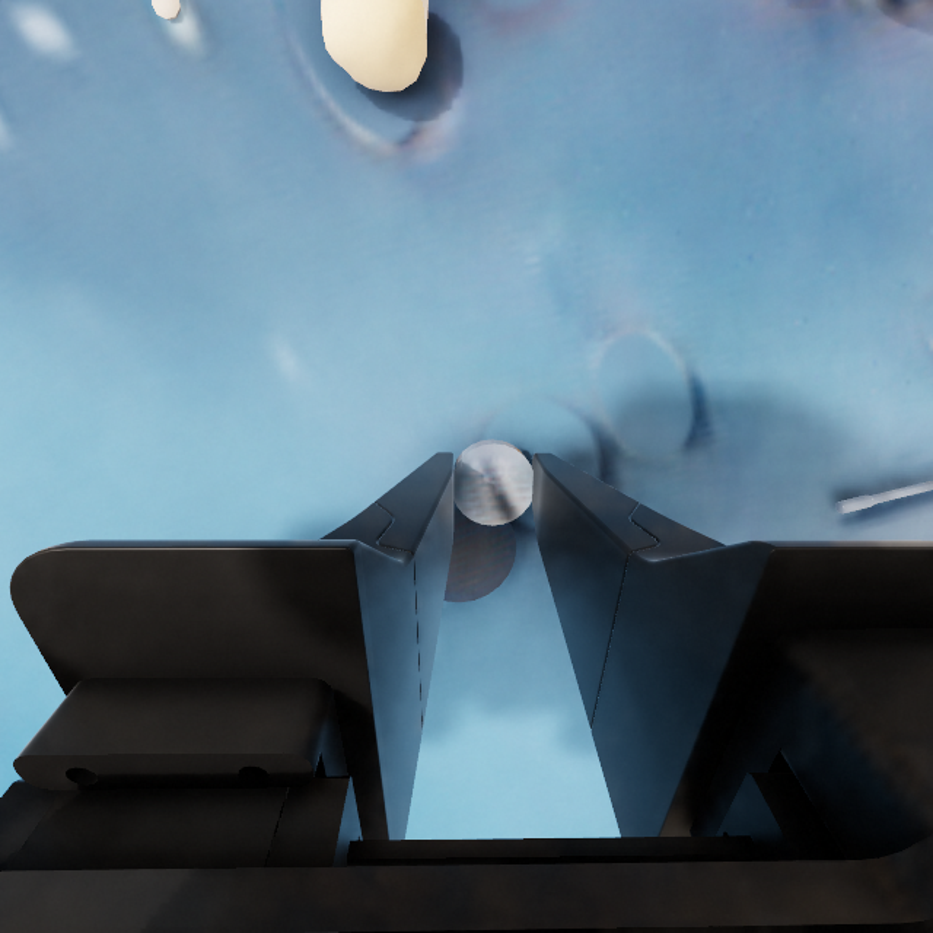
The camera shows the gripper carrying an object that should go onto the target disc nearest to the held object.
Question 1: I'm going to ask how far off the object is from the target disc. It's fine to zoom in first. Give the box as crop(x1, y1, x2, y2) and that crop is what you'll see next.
crop(250, 220, 740, 710)
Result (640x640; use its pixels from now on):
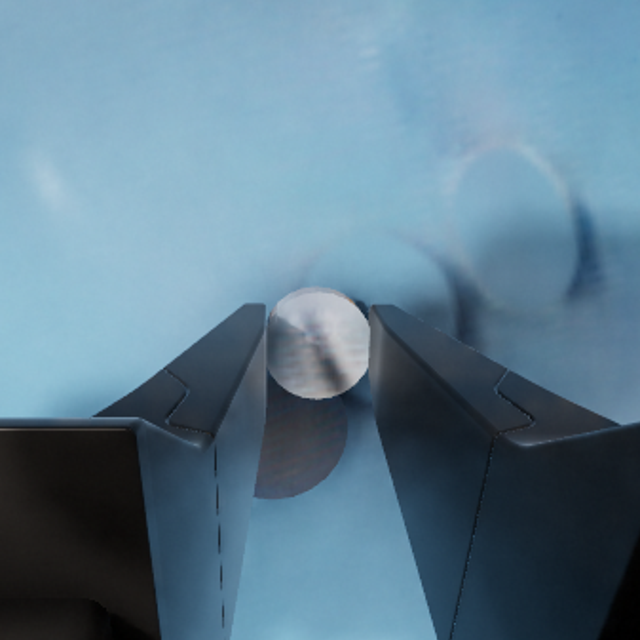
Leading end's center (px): (315, 338)
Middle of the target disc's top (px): (273, 429)
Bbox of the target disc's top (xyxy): [198, 356, 347, 499]
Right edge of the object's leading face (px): (367, 329)
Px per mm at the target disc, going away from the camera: 4.8
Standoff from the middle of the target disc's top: 2 mm
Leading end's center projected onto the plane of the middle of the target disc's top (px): (314, 336)
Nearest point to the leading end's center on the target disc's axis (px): (273, 433)
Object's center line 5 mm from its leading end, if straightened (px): (317, 344)
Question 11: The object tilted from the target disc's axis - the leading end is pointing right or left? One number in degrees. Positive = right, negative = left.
+1
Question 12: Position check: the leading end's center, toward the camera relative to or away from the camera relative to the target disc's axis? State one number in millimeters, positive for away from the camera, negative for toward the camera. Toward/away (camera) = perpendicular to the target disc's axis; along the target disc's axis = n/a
-17
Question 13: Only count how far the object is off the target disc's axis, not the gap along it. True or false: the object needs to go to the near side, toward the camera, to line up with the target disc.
False
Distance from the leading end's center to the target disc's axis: 20 mm
